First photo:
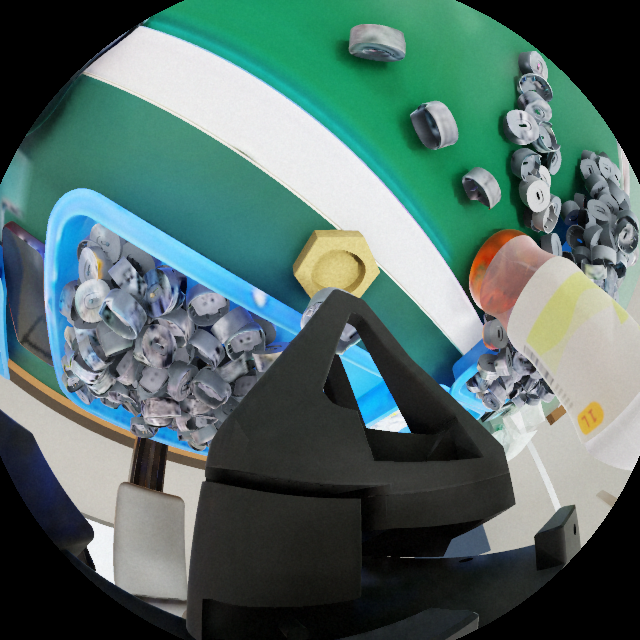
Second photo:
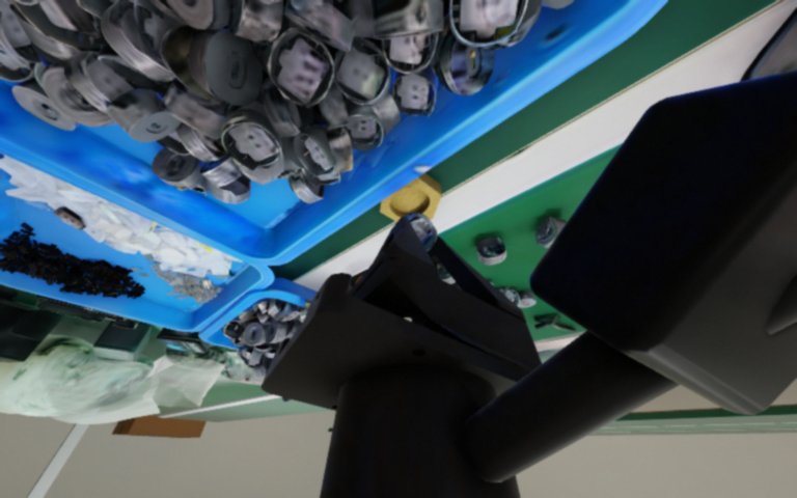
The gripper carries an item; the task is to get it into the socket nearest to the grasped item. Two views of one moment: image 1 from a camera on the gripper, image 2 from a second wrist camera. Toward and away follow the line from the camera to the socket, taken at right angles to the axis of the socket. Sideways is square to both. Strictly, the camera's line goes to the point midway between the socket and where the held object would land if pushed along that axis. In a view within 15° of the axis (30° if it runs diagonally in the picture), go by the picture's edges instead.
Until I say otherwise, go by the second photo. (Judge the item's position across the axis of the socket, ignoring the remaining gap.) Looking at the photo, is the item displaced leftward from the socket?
No

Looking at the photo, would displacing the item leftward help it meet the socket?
Yes

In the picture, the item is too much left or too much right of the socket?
Too much right

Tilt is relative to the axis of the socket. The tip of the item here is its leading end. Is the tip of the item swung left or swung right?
It's swung left.

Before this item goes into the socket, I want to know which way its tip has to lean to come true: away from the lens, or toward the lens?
Toward the lens

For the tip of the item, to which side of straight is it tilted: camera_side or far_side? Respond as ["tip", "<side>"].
["tip", "far_side"]

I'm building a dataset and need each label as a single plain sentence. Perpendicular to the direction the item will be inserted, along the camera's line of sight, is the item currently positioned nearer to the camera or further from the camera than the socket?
It is positioned nearer to the camera.
